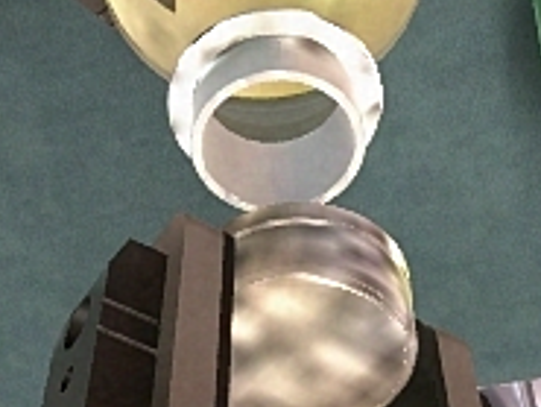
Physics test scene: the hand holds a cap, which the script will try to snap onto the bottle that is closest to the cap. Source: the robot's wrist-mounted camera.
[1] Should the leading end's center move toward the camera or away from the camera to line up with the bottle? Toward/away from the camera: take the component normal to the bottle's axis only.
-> toward
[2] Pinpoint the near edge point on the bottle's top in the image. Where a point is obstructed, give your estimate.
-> [270, 71]
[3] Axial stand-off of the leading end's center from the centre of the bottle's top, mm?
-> 22.8 mm
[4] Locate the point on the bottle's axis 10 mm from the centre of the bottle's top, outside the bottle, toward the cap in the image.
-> [282, 189]
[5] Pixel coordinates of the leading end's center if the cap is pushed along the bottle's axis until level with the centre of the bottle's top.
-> [287, 179]
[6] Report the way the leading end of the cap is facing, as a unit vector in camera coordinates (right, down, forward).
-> [0.04, -0.52, 0.85]
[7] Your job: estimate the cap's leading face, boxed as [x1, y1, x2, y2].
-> [188, 200, 408, 366]
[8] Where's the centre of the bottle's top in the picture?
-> [278, 146]
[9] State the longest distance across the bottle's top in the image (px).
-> 176
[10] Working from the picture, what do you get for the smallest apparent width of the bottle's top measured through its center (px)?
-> 143
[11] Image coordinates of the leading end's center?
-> [297, 287]
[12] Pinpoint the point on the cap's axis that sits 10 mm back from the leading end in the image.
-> [301, 345]
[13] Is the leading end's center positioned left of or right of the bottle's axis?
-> right
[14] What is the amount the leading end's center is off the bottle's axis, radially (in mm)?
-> 5.9
